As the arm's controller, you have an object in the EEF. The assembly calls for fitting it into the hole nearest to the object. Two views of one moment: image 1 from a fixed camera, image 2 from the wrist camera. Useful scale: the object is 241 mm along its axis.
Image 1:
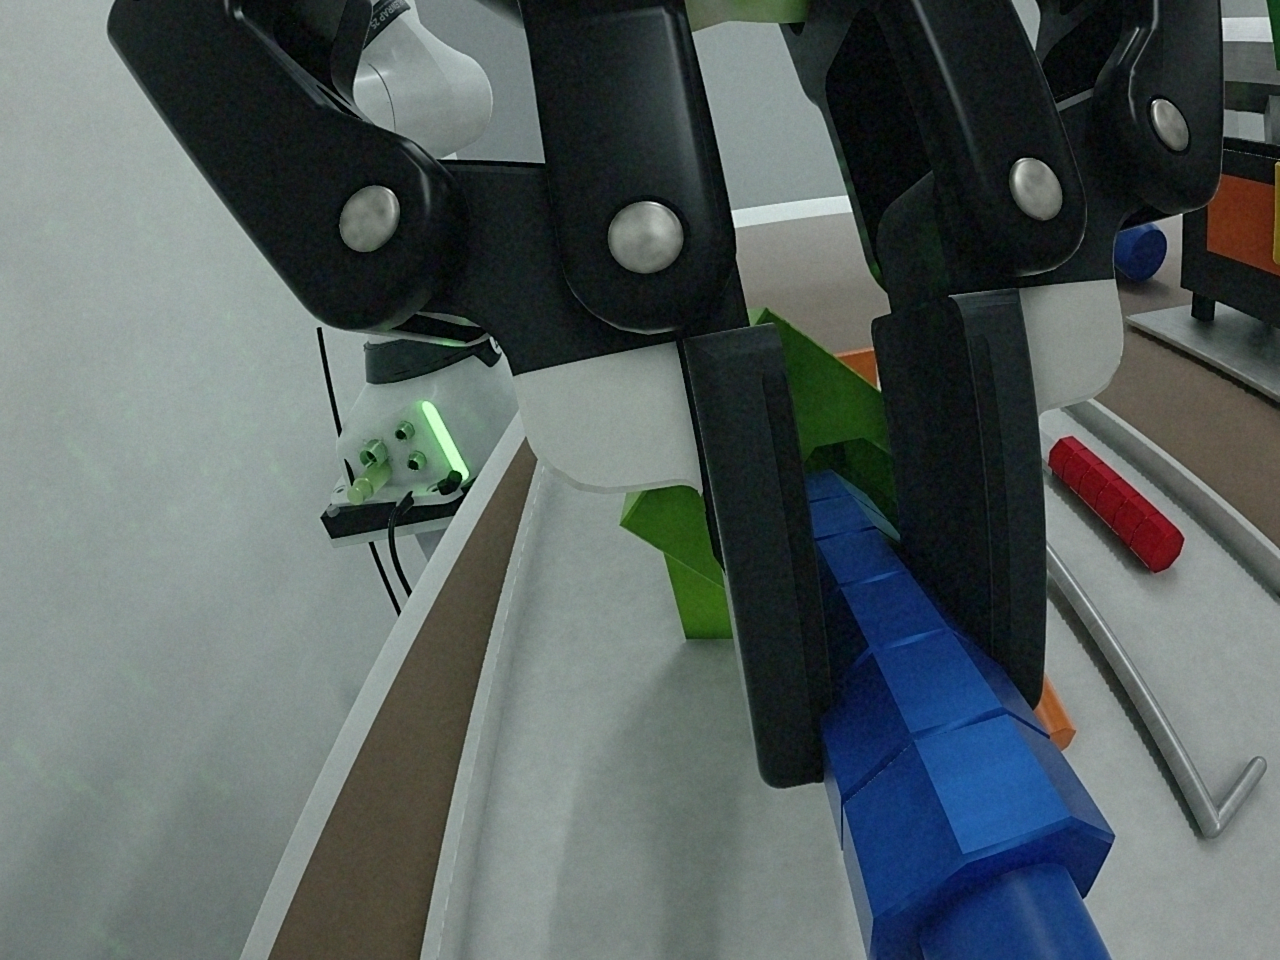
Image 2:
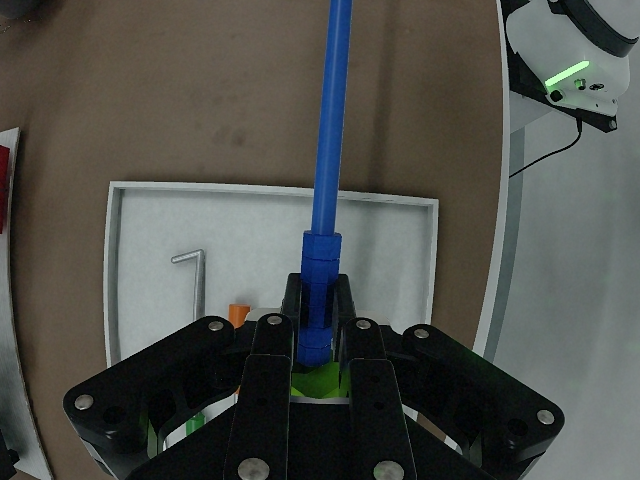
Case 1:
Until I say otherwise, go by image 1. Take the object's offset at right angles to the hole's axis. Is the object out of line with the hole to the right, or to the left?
left

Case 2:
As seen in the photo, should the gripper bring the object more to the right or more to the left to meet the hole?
It should bring it more to the right.

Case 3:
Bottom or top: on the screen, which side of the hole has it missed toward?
bottom

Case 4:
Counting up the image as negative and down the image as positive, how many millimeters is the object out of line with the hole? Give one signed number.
+2.6 mm

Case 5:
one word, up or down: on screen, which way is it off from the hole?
down

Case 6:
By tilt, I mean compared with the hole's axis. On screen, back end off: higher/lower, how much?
Lower, 4°

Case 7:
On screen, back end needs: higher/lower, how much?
Higher, 4°
